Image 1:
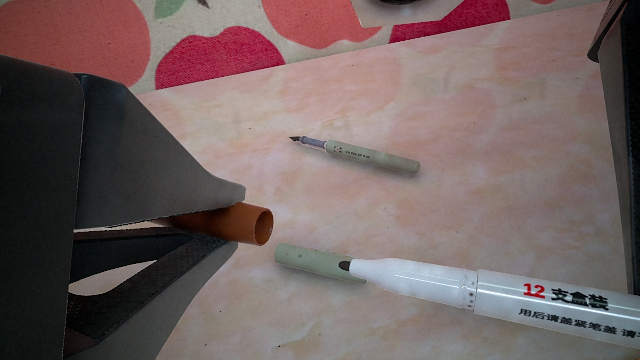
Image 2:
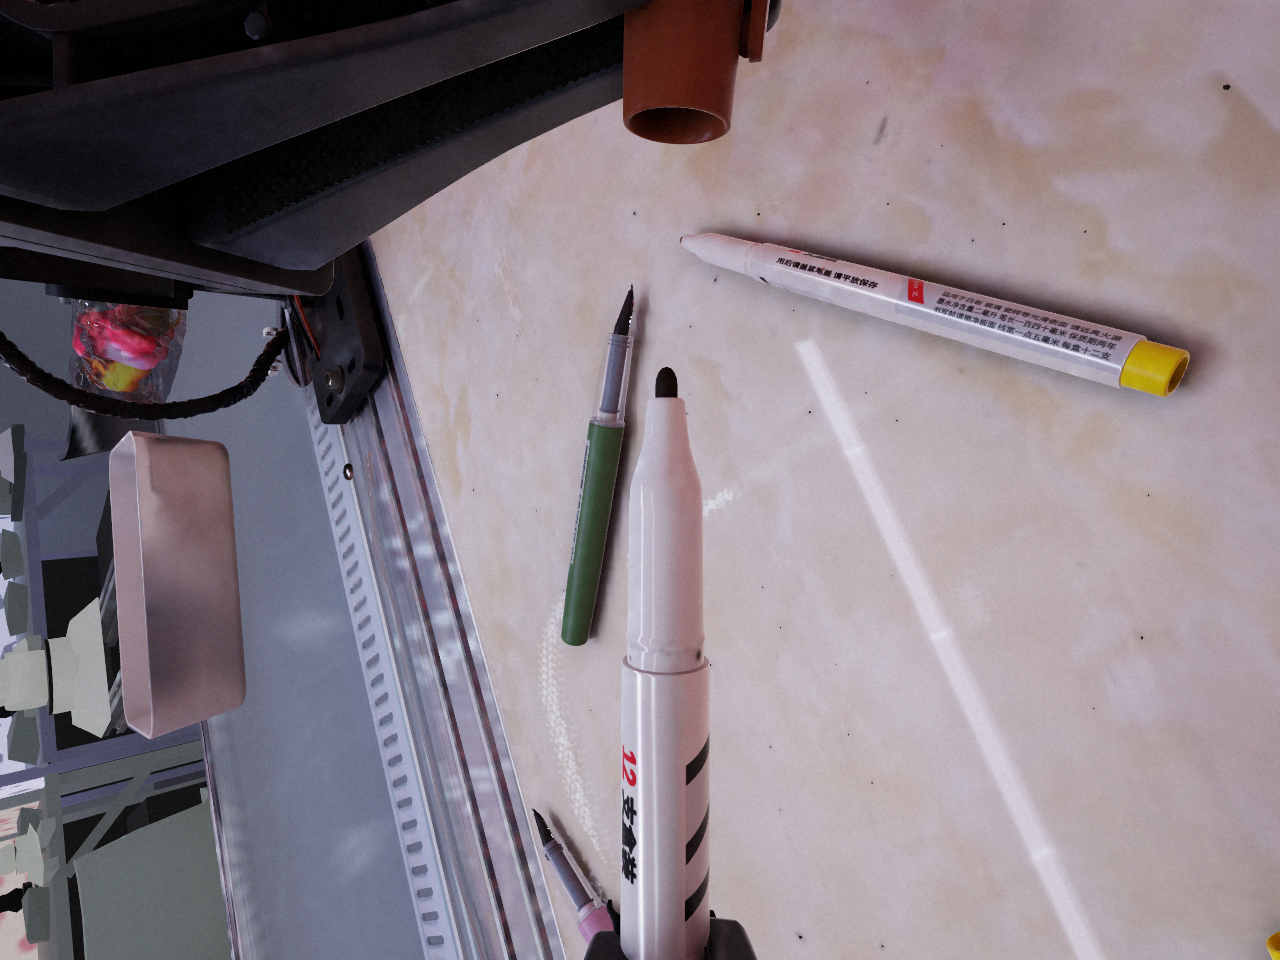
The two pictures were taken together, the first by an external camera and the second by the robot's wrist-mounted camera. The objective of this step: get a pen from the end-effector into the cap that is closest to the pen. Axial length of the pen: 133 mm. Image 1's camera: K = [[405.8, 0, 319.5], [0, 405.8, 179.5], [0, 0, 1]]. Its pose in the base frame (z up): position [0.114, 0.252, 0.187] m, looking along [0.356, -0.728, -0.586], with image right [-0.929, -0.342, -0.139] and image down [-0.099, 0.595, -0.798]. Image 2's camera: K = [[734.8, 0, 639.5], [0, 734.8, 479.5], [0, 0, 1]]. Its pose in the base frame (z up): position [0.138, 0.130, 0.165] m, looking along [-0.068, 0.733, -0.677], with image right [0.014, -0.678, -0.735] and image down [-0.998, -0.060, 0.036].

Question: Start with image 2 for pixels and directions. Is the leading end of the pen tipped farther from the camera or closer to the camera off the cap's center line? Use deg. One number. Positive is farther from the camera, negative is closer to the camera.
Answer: 2
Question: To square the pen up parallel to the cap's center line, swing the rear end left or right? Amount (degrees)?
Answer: 3 degrees left
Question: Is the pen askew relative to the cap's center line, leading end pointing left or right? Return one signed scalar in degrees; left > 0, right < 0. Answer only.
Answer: 3
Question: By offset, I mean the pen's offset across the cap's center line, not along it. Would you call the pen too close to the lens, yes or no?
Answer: No
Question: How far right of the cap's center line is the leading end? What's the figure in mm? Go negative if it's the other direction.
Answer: 0.4
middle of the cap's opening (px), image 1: [264, 227]
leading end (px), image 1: [338, 264]
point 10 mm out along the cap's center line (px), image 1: [295, 234]
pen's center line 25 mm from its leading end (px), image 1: [439, 283]
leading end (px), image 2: [666, 366]
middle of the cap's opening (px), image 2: [676, 126]
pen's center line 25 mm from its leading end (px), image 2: [665, 591]
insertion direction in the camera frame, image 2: [0.06, -0.99, -0.11]
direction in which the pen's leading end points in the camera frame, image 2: [0.00, -1.00, -0.08]
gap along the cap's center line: 23.3 mm
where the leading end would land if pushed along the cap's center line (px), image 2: [679, 145]
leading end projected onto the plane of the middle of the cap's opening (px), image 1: [261, 246]
